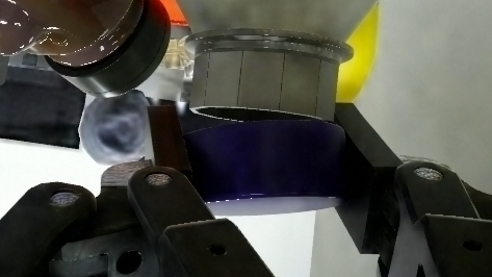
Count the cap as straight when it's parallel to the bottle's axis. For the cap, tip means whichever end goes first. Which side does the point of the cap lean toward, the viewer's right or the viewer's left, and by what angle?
The viewer's left, 10°

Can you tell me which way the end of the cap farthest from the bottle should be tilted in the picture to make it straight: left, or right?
Left

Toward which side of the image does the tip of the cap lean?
Left

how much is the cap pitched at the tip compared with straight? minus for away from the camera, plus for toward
-8°

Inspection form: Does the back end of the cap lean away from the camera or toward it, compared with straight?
The back end leans 8° toward the camera.

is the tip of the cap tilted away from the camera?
yes
